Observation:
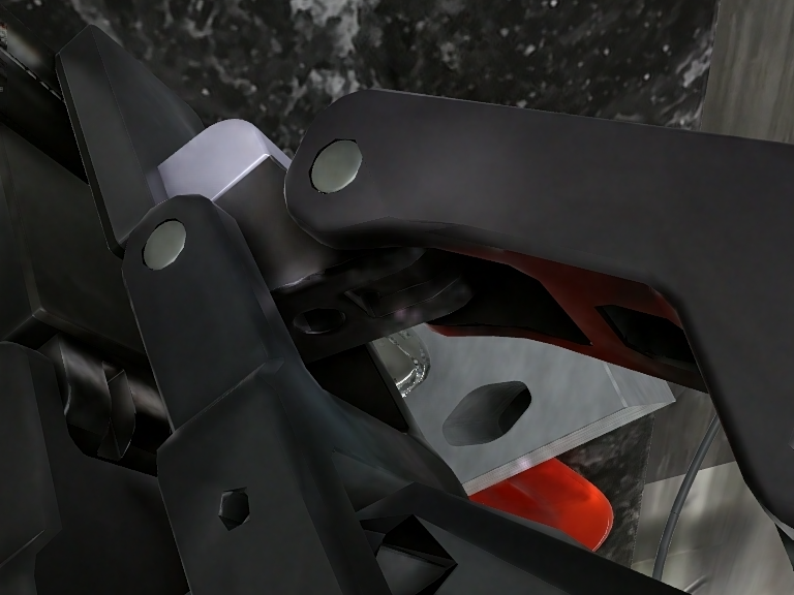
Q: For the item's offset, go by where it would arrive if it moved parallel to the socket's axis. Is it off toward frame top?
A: Yes
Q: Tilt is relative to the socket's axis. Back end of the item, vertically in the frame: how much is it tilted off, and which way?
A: 24°, up
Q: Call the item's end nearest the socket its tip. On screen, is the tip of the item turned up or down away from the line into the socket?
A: down
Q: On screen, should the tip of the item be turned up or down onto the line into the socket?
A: up
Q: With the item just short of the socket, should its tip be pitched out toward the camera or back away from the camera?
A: Back away from the camera
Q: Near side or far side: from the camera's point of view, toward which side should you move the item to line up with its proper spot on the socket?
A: Near side
